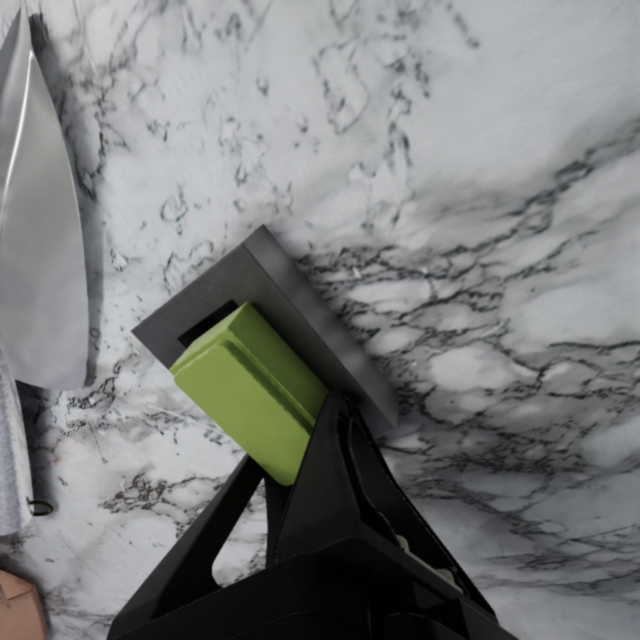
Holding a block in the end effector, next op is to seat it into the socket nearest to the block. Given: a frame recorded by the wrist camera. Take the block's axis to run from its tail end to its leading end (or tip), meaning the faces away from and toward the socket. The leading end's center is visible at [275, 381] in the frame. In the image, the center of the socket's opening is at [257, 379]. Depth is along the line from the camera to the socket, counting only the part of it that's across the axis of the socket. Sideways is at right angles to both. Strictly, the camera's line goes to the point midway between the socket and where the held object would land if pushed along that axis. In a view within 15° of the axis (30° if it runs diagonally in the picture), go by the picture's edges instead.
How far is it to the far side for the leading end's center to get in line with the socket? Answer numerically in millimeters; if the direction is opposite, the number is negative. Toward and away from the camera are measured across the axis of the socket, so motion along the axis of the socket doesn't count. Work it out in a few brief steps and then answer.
Leading end at [275, 381], socket at [257, 379]
Gap along the axis ≈ 1.8 mm
Pushed straight in, it lands at [276, 378]
Its miss has a component of 9.7 px to the near side
Scale that way ≈ 1.91 px/mm
Offset = 9.7 / 1.91 = 5.1 mm
Answer: 5.1
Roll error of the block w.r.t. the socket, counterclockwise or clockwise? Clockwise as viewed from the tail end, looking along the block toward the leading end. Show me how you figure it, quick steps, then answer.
Across its leading end, its midline runs from [219, 322] to [326, 434]
Matched to the socket, that would run from [220, 321] to [324, 435]
So it's rolled about 2° counterclockwise
Answer: Counterclockwise
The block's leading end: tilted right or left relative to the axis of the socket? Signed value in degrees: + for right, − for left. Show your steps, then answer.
Leading end at [275, 381]
20 mm back along its center line: [258, 416]
If it were straight, that would be at [258, 416]
The difference has a component of 0.4 px right
At about 2.87 px/mm, that's 0.4 / 2.87 = 0.1 mm
Its tail end leans asin(0.1 / 20) = 0° that way
Answer: 0
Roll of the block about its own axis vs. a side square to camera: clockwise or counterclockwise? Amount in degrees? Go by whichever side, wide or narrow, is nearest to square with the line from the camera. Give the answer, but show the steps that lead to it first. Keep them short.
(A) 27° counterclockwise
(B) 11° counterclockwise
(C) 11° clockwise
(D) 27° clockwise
Across its leading end, its midline runs from [219, 322] to [326, 434]
Square to the camera, that would run from [201, 345] to [348, 416]
So it's rolled about 27° clockwise
Answer: D
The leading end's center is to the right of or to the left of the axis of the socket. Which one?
Right
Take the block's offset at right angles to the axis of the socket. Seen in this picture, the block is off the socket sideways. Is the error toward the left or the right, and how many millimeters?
Toward the right, 6.4 mm
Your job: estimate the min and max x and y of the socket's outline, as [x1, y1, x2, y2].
[176, 298, 337, 446]
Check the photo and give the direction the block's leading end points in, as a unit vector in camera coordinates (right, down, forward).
[0.21, -0.49, 0.85]
